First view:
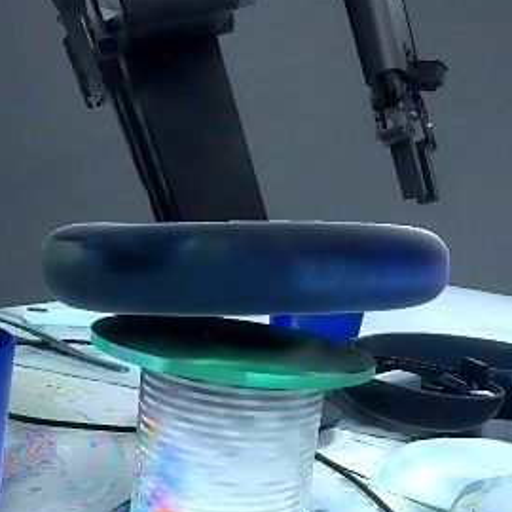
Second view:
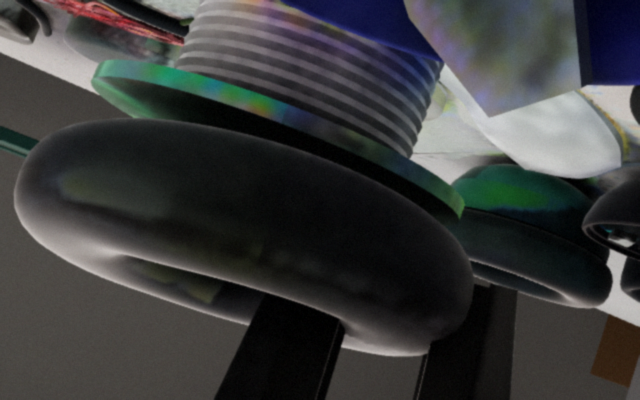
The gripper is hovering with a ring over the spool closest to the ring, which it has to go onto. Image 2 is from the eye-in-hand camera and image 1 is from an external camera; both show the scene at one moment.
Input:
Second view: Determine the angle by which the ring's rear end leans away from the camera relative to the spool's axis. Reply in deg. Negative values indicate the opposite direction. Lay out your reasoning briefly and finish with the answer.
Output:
If it were straight, the ring would be seen about 86° from end-on
It's seen about 77° from end-on
Its rear end leans 86 - 77 = 9° towards the camera, so its leading end points away from the camera
=> -9

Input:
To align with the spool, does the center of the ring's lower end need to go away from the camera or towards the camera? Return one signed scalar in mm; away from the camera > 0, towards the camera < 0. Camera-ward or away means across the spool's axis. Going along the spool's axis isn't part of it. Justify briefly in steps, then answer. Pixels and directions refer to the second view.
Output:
The second view: leading end at (258, 206), spool at (276, 159)
The first view: leading end at (255, 306), spool at (240, 340)
Let g be the gap along the axis, d the offset away from the second view's camera, and s the offset to the right in the second view
s ≈ 0.1 mm
In the second view it looks 9.8 mm out along the axis: 0.99 g + 0.14 d = 9.8
In the first view it looks 2.9 mm across the axis (right is positive): 1.0 d - 0.03 s = 2.9
Solving: g = 9.5 mm, d = 2.9 mm
=> -2.9

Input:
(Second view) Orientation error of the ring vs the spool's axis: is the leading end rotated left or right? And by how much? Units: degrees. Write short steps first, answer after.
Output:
Leading end at (258, 206)
20 mm back along its center line: (228, 304)
If it were straight, that would be at (222, 302)
The difference has a component of 6.7 px right
At about 5.24 px/mm, that's 6.7 / 5.24 = 1.3 mm
Its rear end leans asin(1.3 / 20) = 4° that way, so its leading end points left
=> left, 4 degrees
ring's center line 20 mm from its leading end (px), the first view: (252, 227)
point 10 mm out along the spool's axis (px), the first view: (244, 302)
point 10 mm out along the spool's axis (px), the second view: (258, 207)
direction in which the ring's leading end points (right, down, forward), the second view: [0.26, -0.93, 0.25]
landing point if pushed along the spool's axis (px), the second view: (275, 161)
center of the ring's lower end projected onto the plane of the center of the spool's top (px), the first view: (251, 341)
